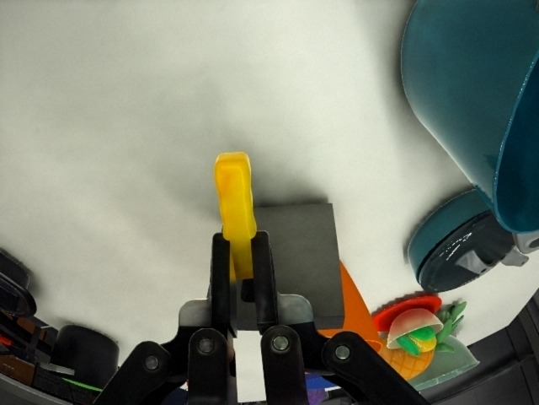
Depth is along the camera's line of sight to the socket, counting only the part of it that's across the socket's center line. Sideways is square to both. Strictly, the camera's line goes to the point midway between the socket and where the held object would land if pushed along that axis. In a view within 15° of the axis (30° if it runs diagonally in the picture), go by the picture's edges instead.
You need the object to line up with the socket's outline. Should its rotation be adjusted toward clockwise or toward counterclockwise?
It should be adjusted toward clockwise.

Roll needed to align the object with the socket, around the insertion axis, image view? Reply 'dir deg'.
cw 8

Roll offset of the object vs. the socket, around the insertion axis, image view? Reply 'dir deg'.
ccw 8

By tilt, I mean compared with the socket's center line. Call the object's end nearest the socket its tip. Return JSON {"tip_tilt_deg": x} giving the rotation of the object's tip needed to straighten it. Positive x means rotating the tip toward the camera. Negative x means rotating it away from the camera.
{"tip_tilt_deg": -10}

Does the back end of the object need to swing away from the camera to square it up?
No

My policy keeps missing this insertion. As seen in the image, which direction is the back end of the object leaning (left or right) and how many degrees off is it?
Right, 10 degrees

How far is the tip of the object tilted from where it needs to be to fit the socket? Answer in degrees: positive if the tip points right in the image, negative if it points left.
-10°

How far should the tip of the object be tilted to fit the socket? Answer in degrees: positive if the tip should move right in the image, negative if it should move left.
+10°

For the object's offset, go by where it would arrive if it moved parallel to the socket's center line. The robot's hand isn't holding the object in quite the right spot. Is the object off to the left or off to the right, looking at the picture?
It's off to the left.

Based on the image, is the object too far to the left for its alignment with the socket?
Yes

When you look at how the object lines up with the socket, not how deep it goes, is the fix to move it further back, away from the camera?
Yes
